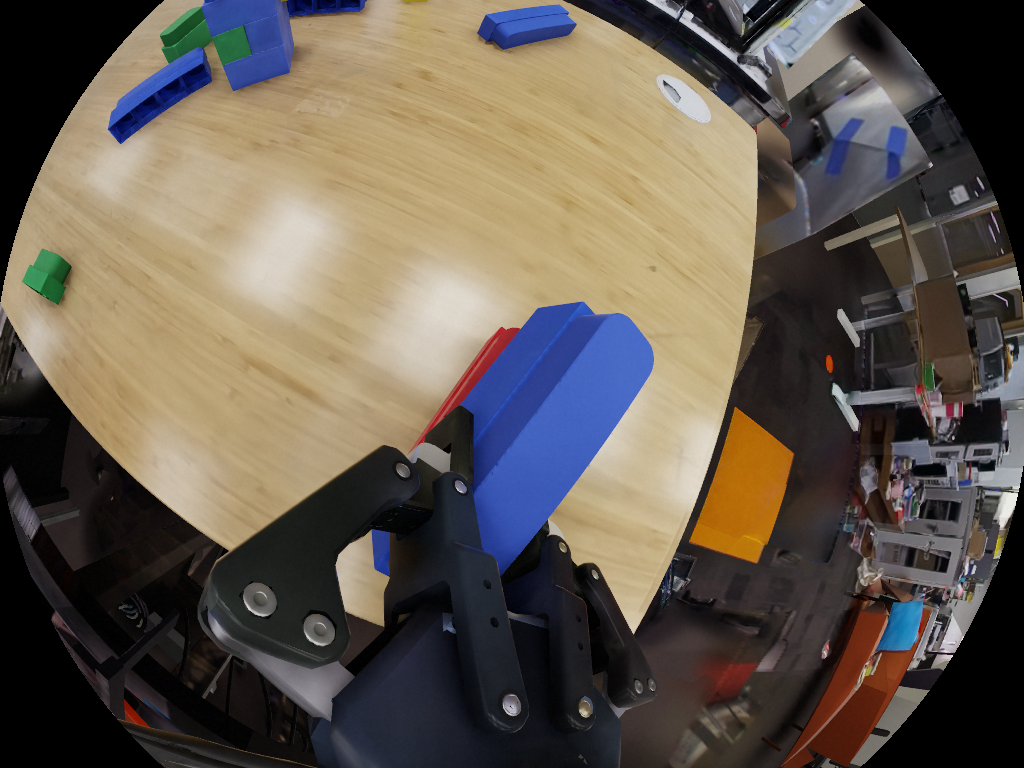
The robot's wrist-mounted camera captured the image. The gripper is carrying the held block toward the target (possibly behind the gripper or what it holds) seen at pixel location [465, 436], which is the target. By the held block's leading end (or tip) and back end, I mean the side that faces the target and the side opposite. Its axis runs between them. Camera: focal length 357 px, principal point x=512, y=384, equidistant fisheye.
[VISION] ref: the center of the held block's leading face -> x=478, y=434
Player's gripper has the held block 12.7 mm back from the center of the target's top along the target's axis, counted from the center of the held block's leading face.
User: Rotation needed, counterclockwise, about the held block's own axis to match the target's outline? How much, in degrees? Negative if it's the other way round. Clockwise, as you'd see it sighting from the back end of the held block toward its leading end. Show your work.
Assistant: Across its leading end, its midline runs from x=397, y=537 to x=560, y=328
Matched to the target, that would run from x=402, y=540 to x=556, y=325
So it's rolled about 3° clockwise
Answer: 3
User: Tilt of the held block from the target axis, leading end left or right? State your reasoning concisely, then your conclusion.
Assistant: Leading end at x=478, y=434
50 mm back along its center line: x=523, y=472
If it were straight, that would be at x=505, y=443
The difference has a component of 19.3 px right
At about 2.99 px/mm, that's 19.3 / 2.99 = 6.5 mm
Its back end leans asin(6.5 / 50) = 7° that way, so its leading end points left
Answer: Left
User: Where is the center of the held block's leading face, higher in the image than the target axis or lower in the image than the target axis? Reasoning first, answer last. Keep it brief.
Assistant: Leading end at x=478, y=434, target at x=465, y=436
Gap along the axis ≈ 12.7 mm
Pushed straight on, it lands at x=473, y=432
Its miss has a component of 3.5 px up in the image
Scale that way ≈ 2.04 px/mm
Offset = 3.5 / 2.04 = 1.7 mm
Answer: Higher
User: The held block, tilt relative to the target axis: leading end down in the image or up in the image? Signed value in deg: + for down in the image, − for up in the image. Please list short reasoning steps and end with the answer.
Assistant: Leading end at x=478, y=434
50 mm back along its center line: x=523, y=472
If it were straight, that would be at x=505, y=443
The difference has a component of 30.4 px down in the image
At about 3.06 px/mm, that's 30.4 / 3.06 = 9.9 mm
Its back end leans asin(9.9 / 50) = 11° that way, so its leading end points up in the image
Answer: -11
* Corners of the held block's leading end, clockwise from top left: x=538, y=306, x=580, y=350, x=423, y=551, x=369, y=521
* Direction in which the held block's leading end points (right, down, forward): [-0.38, -0.12, 0.92]
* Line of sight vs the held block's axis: 23 deg
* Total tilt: 14 deg
